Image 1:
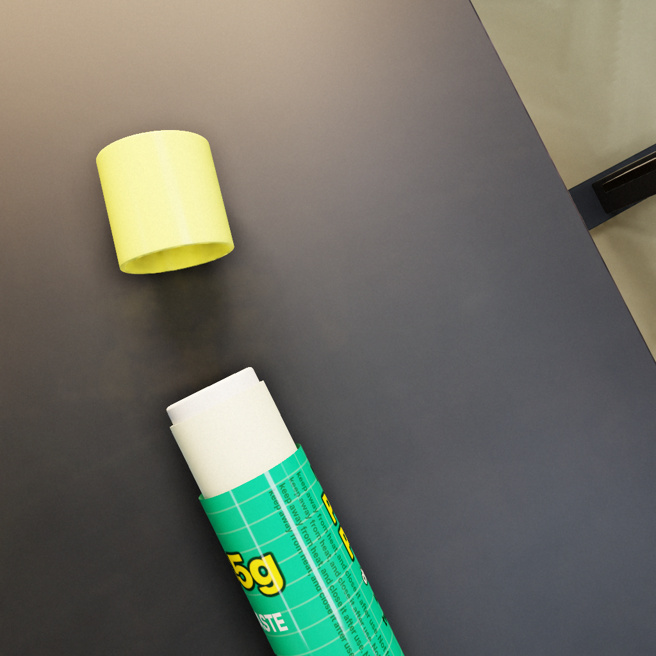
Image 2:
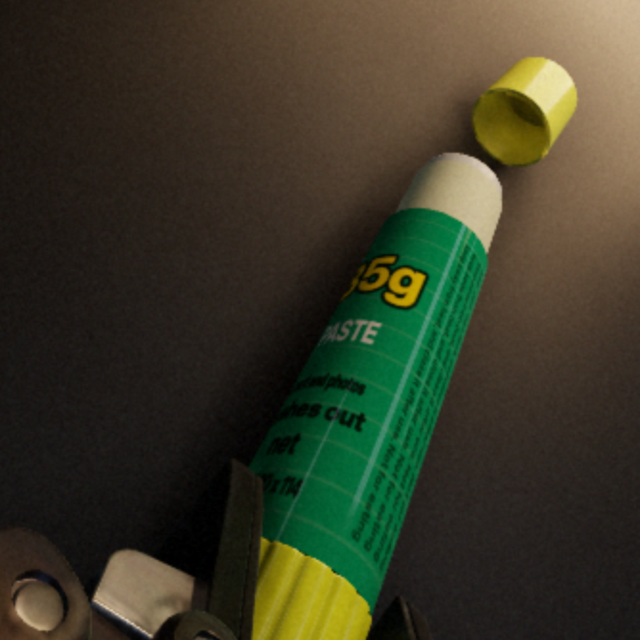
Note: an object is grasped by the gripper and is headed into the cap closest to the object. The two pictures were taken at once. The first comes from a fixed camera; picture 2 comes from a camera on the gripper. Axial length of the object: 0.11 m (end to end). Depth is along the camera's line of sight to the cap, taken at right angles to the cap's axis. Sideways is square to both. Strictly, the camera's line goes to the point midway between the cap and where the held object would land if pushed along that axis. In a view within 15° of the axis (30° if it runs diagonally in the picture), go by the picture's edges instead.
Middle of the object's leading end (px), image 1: (209, 386)
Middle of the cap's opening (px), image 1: (178, 259)
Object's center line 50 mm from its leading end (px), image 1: (292, 556)
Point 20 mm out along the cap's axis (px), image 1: (195, 332)
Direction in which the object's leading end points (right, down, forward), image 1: [-0.44, -0.90, 0.01]
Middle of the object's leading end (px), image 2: (461, 185)
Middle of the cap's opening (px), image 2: (509, 128)
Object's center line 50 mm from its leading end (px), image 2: (393, 340)
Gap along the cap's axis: 34.9 mm
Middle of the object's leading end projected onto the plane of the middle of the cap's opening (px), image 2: (509, 129)
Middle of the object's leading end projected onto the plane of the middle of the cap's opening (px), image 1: (179, 259)

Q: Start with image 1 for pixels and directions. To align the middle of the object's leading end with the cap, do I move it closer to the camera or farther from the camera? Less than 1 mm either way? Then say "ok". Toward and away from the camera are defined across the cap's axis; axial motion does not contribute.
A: ok

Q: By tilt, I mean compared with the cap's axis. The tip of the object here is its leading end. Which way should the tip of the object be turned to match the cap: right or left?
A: Right

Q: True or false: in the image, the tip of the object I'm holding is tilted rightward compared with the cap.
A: False

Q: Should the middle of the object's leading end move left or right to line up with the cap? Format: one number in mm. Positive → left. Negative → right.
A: +0.2

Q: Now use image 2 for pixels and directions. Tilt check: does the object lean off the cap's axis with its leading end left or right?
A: Left

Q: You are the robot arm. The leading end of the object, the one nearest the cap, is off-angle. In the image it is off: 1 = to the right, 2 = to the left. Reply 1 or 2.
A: 2
